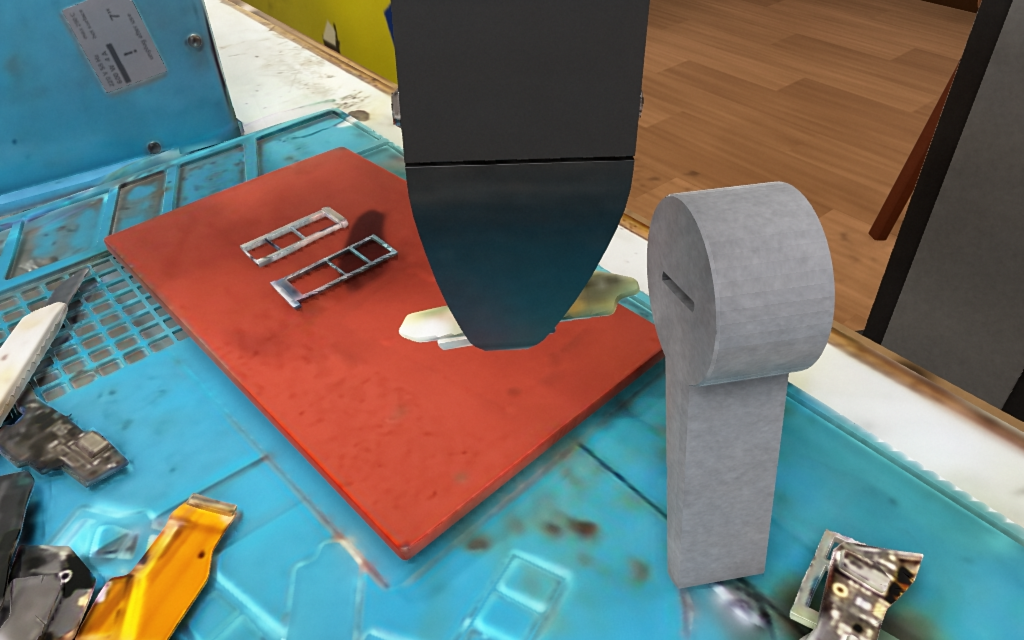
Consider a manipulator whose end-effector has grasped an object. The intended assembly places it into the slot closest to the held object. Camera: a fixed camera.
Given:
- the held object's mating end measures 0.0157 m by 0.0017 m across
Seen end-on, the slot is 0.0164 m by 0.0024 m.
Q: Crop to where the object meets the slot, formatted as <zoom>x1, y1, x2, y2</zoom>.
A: <zoom>340, 60, 830, 550</zoom>
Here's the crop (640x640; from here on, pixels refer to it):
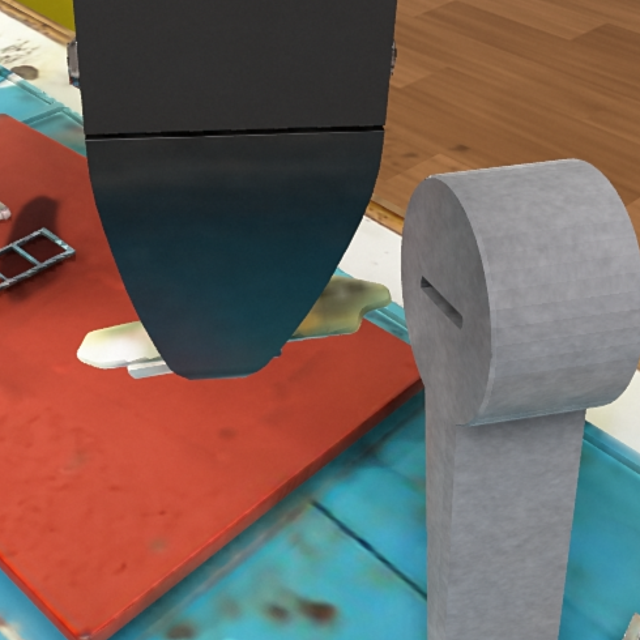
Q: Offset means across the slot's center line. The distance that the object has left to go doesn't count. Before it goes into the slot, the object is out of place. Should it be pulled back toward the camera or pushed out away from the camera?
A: Pulled back
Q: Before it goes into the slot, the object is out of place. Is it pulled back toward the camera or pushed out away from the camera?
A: Pushed out
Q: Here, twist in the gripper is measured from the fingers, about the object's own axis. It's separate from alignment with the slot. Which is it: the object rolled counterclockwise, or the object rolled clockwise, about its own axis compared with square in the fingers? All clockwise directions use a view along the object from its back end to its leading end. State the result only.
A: counterclockwise
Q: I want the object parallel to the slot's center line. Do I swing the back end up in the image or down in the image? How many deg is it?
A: up, 5.4°
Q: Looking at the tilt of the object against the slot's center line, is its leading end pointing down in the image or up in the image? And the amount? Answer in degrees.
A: up, 5.4°
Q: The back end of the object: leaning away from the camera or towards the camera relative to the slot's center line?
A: away
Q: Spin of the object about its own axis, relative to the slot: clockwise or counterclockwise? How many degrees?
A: clockwise, 7.8°
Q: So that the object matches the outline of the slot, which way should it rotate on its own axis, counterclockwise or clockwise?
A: counterclockwise
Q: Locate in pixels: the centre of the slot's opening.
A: [440, 302]
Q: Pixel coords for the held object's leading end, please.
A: [390, 291]
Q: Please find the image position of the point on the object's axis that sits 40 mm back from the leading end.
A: [117, 354]
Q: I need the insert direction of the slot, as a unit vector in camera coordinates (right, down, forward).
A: [0.98, -0.13, 0.12]
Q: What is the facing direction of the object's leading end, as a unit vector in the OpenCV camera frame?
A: [0.97, -0.22, 0.08]
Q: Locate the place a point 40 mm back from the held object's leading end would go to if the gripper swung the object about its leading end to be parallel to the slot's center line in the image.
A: [112, 328]
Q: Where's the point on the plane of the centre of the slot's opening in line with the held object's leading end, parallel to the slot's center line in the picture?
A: [430, 286]
